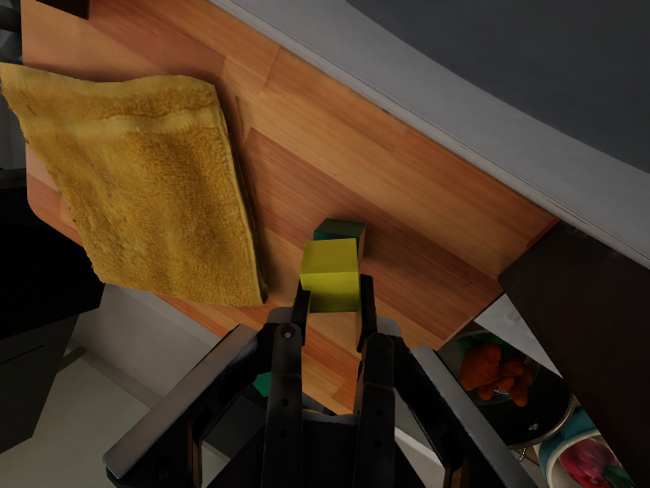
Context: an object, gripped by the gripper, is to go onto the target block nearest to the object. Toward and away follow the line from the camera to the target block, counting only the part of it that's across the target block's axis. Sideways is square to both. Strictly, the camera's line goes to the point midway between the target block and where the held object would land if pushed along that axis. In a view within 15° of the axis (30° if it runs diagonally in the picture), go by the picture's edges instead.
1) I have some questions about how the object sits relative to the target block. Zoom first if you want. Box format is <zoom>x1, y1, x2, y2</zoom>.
<zoom>280, 190, 390, 300</zoom>
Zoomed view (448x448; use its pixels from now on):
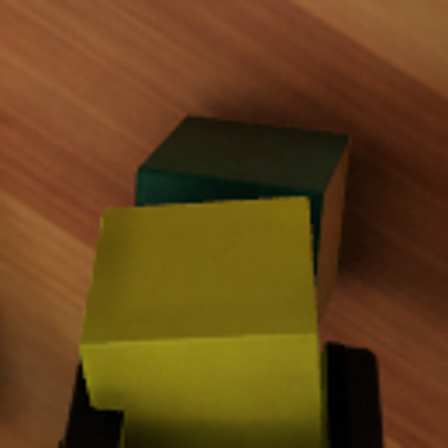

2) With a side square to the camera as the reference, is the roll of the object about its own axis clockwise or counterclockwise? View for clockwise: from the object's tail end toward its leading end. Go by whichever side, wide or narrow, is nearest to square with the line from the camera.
Counterclockwise

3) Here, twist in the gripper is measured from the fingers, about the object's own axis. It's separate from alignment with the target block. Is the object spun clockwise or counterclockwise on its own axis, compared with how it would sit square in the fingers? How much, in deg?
11 degrees counterclockwise

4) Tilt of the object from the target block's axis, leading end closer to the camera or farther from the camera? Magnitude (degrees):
6 degrees closer

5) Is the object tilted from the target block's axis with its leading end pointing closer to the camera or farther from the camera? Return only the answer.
Closer

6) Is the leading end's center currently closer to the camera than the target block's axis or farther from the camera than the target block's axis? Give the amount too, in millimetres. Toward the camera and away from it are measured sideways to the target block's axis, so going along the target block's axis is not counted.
1.7 mm closer

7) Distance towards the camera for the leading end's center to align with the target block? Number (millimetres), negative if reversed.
-1.7

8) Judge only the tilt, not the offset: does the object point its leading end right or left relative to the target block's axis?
Left

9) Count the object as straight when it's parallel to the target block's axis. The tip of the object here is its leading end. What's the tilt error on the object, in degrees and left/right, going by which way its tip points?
17° left

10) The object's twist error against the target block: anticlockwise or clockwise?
The twist error is anticlockwise.

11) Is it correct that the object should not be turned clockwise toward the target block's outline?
No

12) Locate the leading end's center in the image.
[214, 281]

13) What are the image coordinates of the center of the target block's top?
[222, 268]

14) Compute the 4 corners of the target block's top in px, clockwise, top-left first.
[134, 167], [324, 193], [308, 366], [130, 335]

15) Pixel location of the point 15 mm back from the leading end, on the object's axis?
[210, 349]

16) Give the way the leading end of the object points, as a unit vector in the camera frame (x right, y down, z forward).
[0.05, -0.58, 0.81]

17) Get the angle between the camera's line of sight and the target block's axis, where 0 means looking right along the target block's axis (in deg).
28

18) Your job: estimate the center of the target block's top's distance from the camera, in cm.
17.6 cm

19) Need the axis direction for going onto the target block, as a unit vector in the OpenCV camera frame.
[0.27, -0.37, 0.89]

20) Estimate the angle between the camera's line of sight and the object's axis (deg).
39

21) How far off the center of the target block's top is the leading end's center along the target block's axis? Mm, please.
7.9 mm

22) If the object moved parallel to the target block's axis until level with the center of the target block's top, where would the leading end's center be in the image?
[226, 259]
